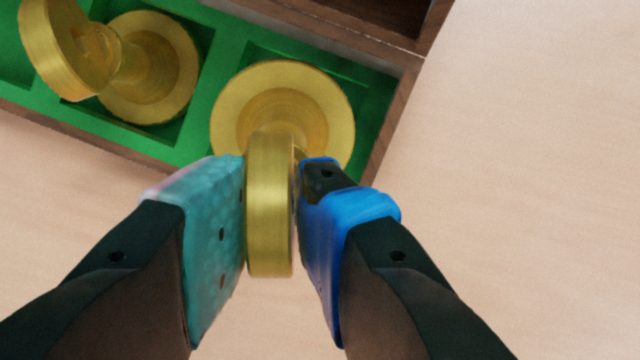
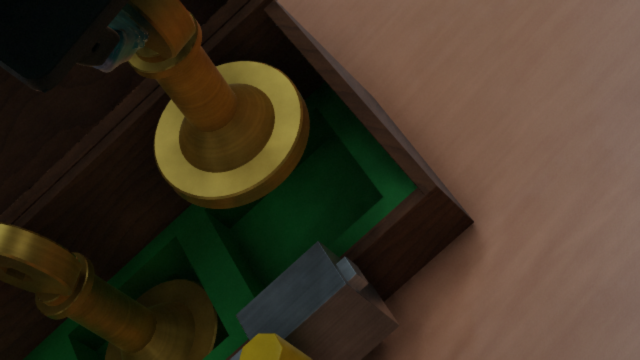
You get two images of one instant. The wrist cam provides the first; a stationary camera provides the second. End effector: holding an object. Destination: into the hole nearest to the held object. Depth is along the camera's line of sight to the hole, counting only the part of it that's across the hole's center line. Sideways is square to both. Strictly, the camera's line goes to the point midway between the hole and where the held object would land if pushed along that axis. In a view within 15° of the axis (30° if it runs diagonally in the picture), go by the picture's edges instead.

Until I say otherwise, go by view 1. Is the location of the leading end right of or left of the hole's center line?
right

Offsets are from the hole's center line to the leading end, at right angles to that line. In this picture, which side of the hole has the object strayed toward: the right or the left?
It has strayed toward the right.

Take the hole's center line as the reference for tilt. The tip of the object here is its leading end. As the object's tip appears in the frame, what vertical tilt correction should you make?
Tip tilted down

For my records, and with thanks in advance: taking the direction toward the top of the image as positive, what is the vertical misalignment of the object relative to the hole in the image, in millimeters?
-2 mm

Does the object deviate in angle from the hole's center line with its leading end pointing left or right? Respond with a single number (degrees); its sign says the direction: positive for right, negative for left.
-6

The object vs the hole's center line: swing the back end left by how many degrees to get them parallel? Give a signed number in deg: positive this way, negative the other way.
+6

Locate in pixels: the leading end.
(283, 128)

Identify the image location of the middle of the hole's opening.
(285, 123)

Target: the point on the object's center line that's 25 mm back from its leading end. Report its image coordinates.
(279, 153)

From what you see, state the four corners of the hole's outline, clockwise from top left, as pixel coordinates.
(247, 38), (369, 85), (322, 207), (203, 160)

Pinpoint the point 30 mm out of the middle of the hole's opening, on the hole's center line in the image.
(270, 122)

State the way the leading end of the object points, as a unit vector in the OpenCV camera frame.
[-0.02, -0.33, 0.95]

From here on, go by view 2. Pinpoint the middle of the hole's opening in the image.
(289, 203)

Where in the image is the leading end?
(235, 139)

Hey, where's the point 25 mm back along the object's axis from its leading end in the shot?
(196, 86)

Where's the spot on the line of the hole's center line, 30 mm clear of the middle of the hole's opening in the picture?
(222, 148)

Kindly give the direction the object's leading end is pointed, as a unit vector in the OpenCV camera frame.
[0.32, 0.47, 0.82]

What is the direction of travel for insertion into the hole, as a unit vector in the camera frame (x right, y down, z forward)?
[0.55, 0.48, 0.69]

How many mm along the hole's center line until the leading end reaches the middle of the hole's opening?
30 mm

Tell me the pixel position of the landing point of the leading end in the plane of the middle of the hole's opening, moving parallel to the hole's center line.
(300, 194)

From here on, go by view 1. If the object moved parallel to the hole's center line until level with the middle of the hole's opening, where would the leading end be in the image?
(296, 128)
